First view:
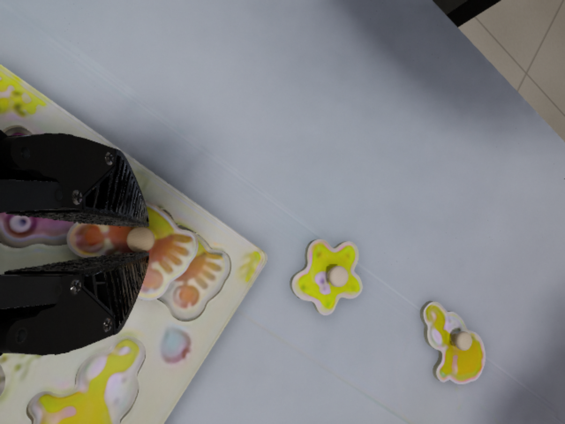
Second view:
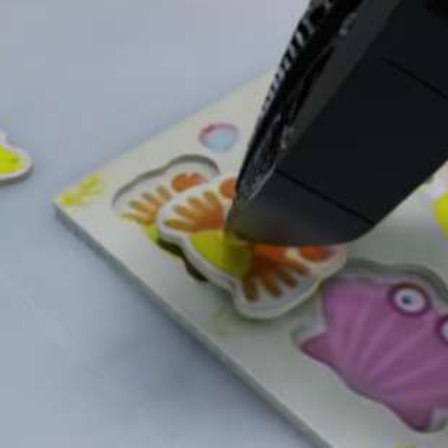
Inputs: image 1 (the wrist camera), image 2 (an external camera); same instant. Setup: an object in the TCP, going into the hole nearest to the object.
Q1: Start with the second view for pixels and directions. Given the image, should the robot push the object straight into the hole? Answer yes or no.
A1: No. Roll the object 2° counterclockwise, as seen from its back end. Move the object 16.5 mm left and 16.7 mm away from the camera. Then push it straight in.
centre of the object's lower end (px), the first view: [135, 241]
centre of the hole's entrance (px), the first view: [172, 265]
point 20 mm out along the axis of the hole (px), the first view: [177, 268]
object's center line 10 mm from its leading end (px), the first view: [136, 242]
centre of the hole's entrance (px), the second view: [200, 210]
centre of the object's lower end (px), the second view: [248, 240]
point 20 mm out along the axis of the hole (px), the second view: [199, 165]
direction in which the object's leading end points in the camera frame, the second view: [0.03, 0.62, 0.78]
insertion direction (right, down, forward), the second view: [0.03, 0.62, 0.78]
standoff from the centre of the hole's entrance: 2.7 mm
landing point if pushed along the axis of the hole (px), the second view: [248, 245]
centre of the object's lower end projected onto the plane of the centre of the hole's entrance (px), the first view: [135, 241]
